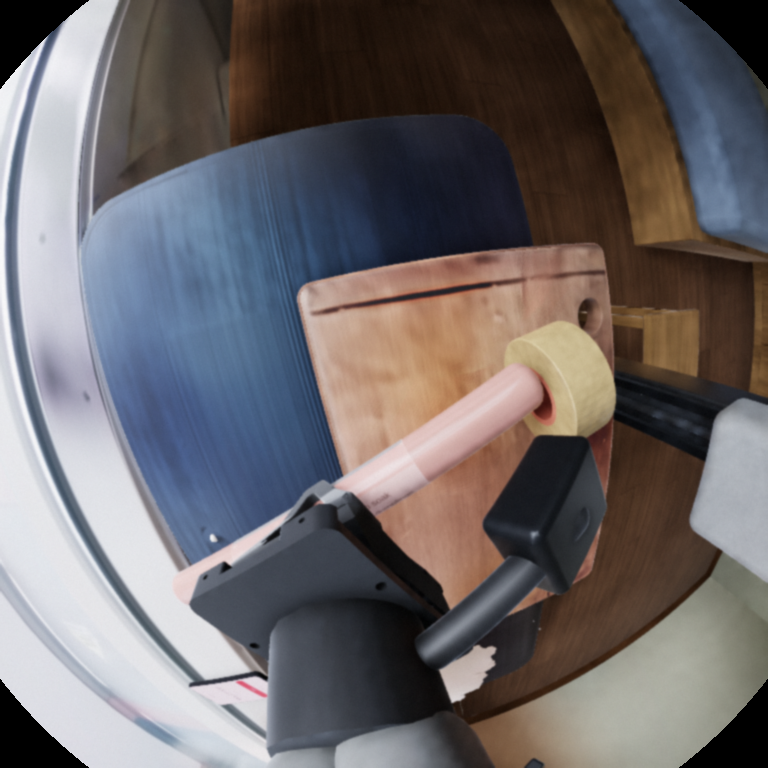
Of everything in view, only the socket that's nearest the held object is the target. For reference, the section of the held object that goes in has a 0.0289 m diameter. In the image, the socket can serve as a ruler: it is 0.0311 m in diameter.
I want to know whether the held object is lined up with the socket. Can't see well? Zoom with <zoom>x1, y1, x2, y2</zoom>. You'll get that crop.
<zoom>330, 270, 570, 510</zoom>
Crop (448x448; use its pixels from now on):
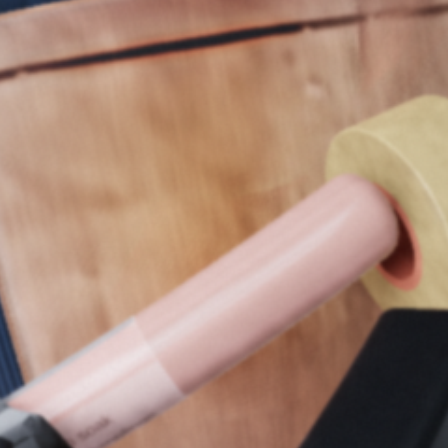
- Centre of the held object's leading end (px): (382, 200)
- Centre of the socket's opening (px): (385, 236)
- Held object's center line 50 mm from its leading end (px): (251, 295)
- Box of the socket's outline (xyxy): [358, 192, 415, 280]
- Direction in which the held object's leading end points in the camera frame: [0.82, -0.56, -0.06]
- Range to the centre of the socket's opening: 20.9 cm
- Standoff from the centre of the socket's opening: 2.2 mm
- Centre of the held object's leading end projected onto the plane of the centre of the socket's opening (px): (387, 198)
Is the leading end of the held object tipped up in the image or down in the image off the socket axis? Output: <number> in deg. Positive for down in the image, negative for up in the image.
-9
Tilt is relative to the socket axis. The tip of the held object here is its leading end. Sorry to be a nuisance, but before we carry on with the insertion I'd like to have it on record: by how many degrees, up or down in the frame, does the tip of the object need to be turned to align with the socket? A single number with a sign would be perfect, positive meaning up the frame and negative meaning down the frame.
-9°
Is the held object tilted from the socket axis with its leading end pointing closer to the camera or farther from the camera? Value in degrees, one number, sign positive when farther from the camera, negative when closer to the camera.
-9
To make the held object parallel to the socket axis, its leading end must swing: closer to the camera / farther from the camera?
Farther
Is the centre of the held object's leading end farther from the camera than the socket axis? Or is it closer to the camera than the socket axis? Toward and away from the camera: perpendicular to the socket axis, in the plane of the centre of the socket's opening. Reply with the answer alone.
Closer
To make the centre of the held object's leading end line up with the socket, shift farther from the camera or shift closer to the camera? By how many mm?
Farther, 13.0 mm
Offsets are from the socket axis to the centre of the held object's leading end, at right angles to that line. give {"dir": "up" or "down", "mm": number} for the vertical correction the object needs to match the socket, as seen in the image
{"dir": "down", "mm": 10.6}
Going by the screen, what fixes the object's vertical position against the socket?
Bring it lower
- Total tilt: 13 degrees
